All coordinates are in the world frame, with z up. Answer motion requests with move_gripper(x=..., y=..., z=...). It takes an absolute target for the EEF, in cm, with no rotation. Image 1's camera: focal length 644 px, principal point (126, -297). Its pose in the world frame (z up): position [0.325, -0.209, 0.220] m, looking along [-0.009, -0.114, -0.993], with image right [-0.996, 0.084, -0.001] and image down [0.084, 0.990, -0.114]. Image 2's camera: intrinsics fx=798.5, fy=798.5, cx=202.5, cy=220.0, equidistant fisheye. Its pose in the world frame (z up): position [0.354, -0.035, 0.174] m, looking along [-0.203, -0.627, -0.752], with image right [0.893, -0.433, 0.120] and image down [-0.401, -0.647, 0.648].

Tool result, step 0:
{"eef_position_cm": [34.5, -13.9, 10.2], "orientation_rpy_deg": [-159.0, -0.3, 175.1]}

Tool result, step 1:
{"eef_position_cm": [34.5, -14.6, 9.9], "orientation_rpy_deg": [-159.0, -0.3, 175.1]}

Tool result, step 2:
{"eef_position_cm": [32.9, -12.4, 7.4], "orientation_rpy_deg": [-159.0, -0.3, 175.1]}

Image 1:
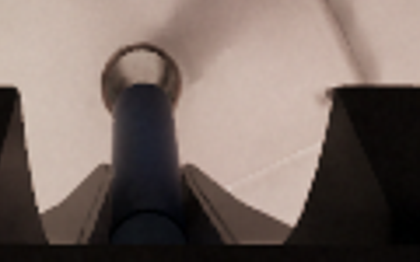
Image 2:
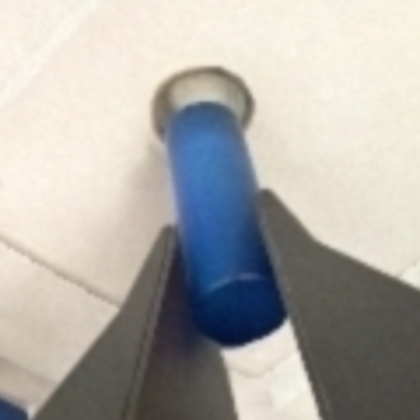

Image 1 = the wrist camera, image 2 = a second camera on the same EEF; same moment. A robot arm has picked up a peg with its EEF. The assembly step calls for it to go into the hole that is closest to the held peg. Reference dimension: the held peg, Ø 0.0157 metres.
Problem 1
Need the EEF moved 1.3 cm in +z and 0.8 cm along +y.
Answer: move_gripper(x=32.9, y=-11.6, z=8.7)
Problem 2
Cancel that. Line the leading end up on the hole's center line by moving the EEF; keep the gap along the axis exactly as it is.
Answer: move_gripper(x=32.9, y=-12.6, z=7.4)
